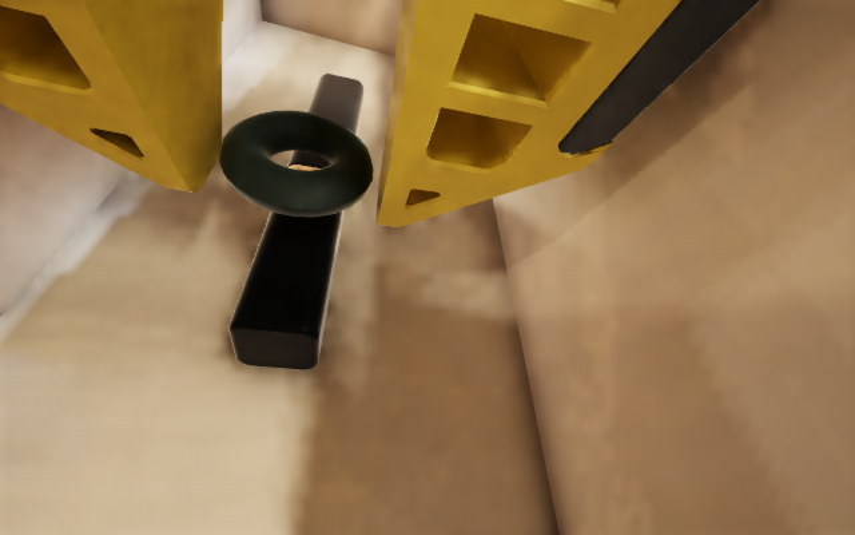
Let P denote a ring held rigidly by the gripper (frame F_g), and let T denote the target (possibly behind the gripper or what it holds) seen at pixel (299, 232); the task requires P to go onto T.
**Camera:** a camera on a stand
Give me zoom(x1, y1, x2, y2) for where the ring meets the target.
zoom(100, 130, 420, 450)
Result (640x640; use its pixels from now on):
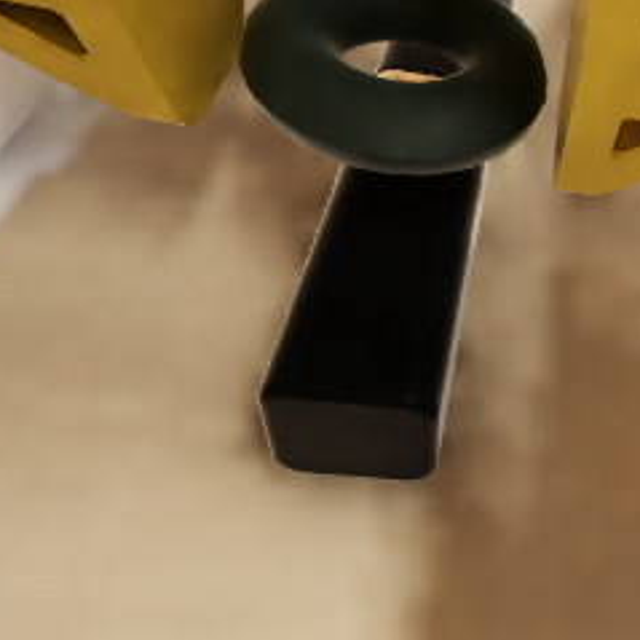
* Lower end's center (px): [401, 92]
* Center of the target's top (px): [399, 205]
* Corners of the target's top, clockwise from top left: [377, 64], [492, 84], [430, 405], [256, 387]
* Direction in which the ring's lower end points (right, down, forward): [-0.23, 0.68, 0.70]
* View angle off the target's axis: 45.8°
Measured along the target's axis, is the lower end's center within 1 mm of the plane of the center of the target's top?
No
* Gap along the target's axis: 11 mm
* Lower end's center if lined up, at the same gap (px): [398, 114]
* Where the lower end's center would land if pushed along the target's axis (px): [402, 182]
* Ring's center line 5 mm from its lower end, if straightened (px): [401, 46]
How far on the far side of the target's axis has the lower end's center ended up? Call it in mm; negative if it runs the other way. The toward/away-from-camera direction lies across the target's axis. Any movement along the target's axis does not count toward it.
3
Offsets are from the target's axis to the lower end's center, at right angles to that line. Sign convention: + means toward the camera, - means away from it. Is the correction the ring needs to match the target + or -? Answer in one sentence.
The correction is +.
